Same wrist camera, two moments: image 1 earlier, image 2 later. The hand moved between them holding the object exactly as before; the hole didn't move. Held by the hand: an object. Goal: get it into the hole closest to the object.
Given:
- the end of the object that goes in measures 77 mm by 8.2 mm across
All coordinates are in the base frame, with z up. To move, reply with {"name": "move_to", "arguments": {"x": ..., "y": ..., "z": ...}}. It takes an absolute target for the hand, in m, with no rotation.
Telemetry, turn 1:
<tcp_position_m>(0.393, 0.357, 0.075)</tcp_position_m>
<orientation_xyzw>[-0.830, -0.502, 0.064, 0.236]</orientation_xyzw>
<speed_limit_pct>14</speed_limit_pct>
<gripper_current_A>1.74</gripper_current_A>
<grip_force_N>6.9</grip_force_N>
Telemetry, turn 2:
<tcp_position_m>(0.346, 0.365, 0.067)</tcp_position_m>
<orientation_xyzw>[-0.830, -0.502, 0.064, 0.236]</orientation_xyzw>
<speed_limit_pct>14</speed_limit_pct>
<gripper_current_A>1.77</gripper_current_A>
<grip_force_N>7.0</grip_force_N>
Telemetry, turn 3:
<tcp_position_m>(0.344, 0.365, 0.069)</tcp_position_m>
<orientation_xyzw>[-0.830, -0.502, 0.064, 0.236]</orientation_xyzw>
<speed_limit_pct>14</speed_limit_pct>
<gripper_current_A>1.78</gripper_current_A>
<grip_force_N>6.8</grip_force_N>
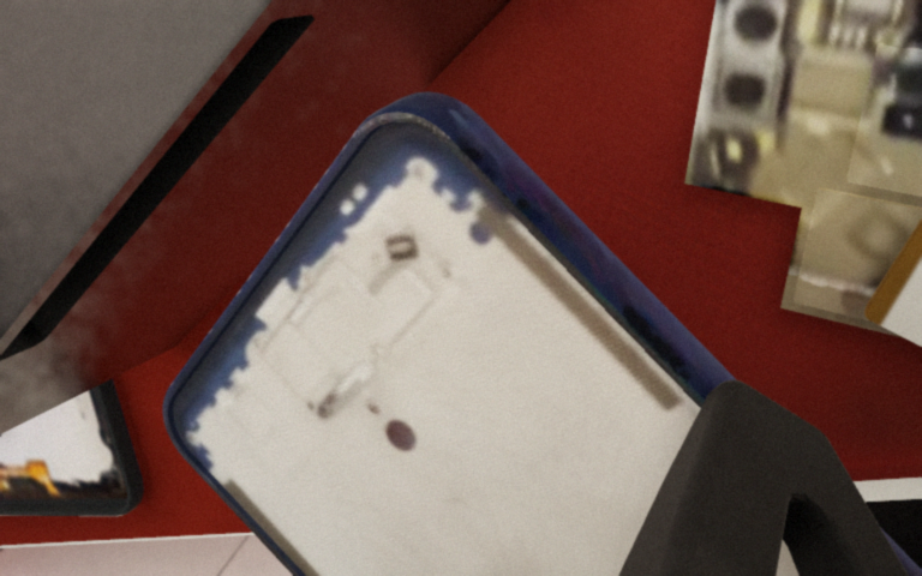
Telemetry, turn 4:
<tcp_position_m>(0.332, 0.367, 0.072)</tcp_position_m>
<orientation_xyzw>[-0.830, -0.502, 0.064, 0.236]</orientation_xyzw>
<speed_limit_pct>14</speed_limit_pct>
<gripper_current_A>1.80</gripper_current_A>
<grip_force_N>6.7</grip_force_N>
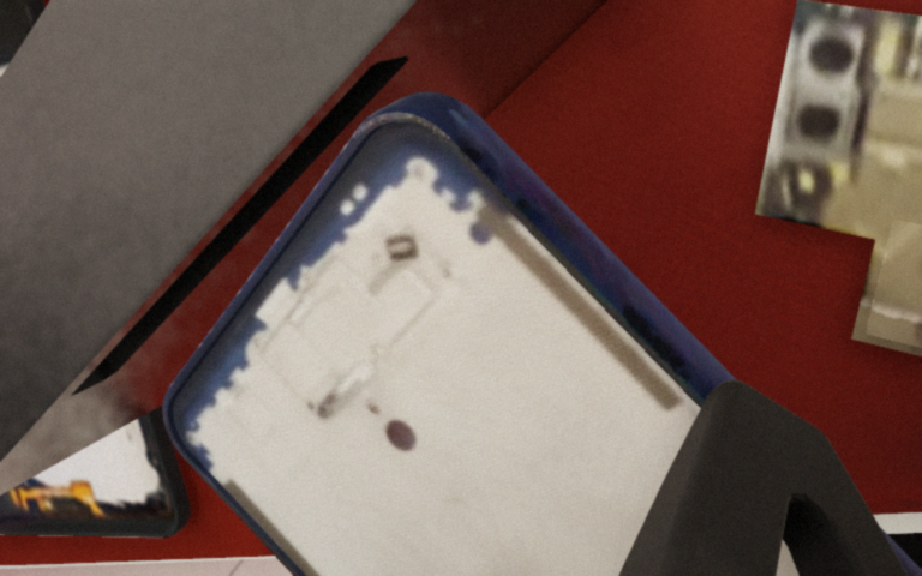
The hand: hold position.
{"name": "move_to", "arguments": {"x": 0.332, "y": 0.367, "z": 0.072}}
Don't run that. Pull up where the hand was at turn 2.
(0.346, 0.365, 0.067)
